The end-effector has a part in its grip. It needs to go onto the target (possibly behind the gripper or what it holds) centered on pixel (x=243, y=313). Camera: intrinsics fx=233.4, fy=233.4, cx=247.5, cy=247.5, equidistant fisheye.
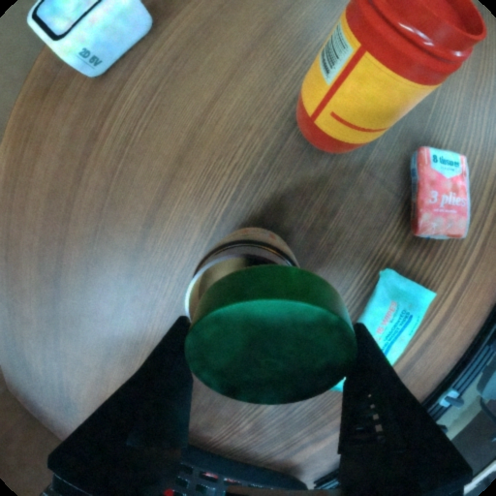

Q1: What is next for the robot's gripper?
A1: Swing the part's tail end 14° to the near side, pivoting on its leading end. Shift the part 13 mm left and 2 mm to the near side. Then guide it straight on.
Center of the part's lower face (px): (271, 331)
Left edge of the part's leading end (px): (195, 323)
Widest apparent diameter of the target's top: 120 px
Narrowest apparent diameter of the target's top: 106 px
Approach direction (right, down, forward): [0.08, -0.19, 0.98]
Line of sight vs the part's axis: 45°
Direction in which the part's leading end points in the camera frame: [0.09, -0.42, 0.90]
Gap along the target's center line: 12 mm
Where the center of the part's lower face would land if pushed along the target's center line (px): (270, 318)
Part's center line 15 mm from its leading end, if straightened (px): (271, 351)
